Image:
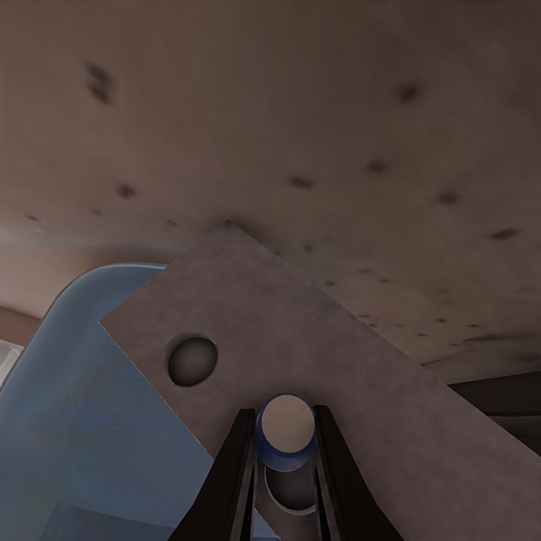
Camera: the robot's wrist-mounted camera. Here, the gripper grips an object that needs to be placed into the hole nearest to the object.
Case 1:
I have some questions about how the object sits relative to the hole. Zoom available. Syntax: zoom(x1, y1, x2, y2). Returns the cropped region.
zoom(170, 271, 440, 541)
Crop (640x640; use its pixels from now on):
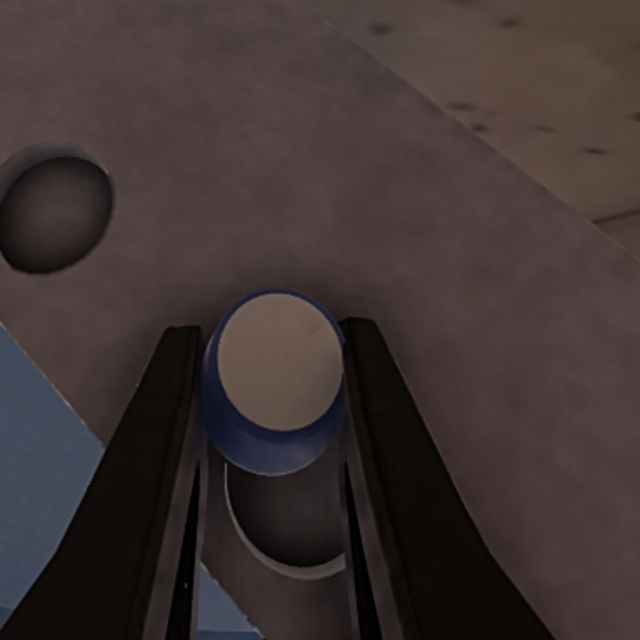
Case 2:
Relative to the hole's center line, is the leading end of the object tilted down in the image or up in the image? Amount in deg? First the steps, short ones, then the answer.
Leading end at [269, 389]
10 mm back along its center line: [276, 370]
If it were straight, that would be at [271, 385]
The difference has a component of 16.0 px up in the image
At about 9.1 px/mm, that's 16.0 / 9.1 = 1.8 mm
Its rear end leans asin(1.8 / 10) = 10° that way, so its leading end points down in the image
=> 10° down
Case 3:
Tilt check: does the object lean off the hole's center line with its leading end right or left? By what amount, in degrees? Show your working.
Leading end at [269, 389]
10 mm back along its center line: [276, 370]
If it were straight, that would be at [271, 385]
The difference has a component of 4.9 px right
At about 8.03 px/mm, that's 4.9 / 8.03 = 0.6 mm
Its rear end leans asin(0.6 / 10) = 3° that way, so its leading end points left
=> 3° left
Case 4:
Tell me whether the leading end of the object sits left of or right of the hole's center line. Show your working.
Leading end at [269, 389], hole at [304, 478]
Gap along the axis ≈ 16.6 mm
Pushed straight in, it lands at [265, 393]
Its miss has a component of 35.8 px left
Scale that way ≈ 6.59 px/mm
Offset = 35.8 / 6.59 = 5.4 mm
=> Left
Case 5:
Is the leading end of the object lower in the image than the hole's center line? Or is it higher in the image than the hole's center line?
Higher
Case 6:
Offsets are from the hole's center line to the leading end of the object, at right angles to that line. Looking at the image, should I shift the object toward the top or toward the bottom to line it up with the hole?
Shift it toward the bottom of the image.
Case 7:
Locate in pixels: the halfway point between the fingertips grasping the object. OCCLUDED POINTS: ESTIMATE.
[270, 348]
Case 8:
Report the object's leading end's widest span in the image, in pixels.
163
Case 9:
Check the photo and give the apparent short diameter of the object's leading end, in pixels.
144
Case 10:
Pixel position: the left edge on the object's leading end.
[196, 387]
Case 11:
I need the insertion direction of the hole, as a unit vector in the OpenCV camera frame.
[0.01, 0.51, 0.86]
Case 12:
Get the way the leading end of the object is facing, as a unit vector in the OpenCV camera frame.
[-0.05, 0.65, 0.76]
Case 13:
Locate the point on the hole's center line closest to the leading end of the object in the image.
[313, 486]
